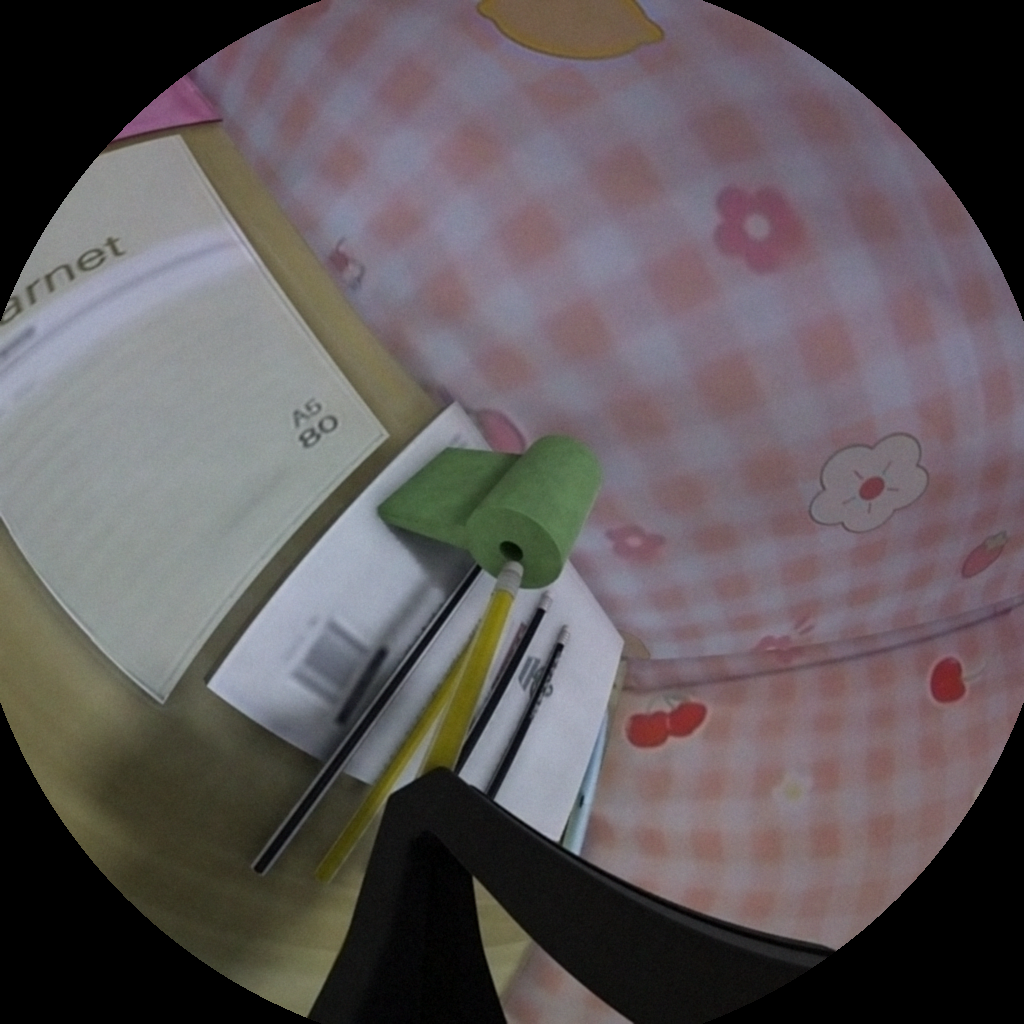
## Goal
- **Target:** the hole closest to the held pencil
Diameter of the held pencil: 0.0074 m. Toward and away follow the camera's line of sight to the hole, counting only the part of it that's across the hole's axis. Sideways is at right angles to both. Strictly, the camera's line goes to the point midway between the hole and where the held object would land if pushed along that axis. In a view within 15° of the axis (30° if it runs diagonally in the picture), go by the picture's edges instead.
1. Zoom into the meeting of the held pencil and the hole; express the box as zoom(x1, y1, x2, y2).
zoom(460, 510, 590, 640)
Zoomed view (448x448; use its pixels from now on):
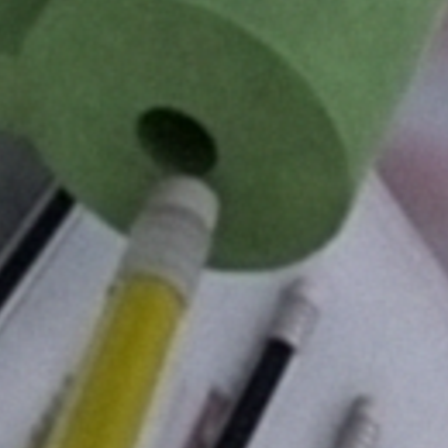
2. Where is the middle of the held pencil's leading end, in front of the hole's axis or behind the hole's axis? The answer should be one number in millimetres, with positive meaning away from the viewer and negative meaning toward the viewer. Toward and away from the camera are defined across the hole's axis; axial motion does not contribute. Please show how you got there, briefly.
Leading end at [186, 199], hole at [176, 142]
Gap along the axis ≈ 1.2 mm
Pushed straight in, it lands at [191, 191]
Its miss has a component of 33.0 px away from the viewer
Scale that way ≈ 6.66 px/mm
Offset = 33.0 / 6.66 = 5.0 mm
Answer: 5.0
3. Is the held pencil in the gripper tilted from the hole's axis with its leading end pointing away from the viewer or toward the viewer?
Away
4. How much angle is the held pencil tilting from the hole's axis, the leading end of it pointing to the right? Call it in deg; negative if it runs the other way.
-7
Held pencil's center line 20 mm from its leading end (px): [132, 343]
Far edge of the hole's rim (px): [160, 167]
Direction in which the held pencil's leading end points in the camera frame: [0.23, -0.50, 0.83]
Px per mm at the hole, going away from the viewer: 6.9
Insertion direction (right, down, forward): [0.41, -0.57, 0.71]
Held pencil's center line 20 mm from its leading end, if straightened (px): [92, 349]
